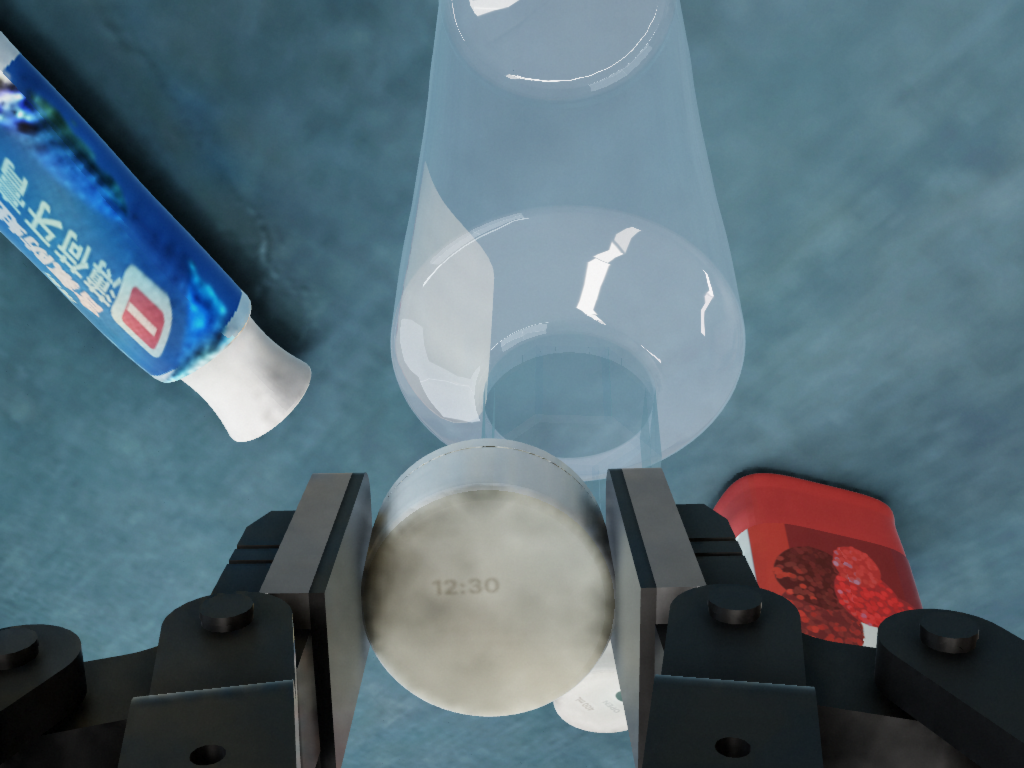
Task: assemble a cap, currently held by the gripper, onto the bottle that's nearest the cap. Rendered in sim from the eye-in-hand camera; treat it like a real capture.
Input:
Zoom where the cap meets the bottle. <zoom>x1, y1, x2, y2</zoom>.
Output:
<zoom>250, 178, 840, 768</zoom>
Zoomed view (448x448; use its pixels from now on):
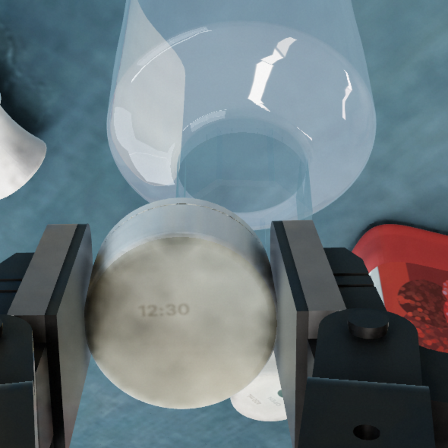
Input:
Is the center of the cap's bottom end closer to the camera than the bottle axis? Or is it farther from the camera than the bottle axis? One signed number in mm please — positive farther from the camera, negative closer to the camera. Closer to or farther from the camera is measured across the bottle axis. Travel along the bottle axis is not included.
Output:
4
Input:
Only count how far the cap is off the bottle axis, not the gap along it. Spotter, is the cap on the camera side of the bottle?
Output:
No
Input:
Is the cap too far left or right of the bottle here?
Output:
left
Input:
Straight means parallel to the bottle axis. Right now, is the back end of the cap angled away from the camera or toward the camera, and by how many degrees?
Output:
Toward the camera, 23 degrees
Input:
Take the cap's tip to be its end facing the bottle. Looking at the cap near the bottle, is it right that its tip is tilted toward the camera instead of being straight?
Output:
No
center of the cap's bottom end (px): [182, 280]
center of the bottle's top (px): [242, 230]
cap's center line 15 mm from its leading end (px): [180, 319]
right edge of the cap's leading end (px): [271, 281]
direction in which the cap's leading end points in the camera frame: [0.00, -0.30, 0.95]
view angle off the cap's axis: 25°
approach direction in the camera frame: [0.03, -0.65, 0.76]
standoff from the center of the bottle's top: 9 mm
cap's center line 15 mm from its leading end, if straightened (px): [178, 348]
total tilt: 23°
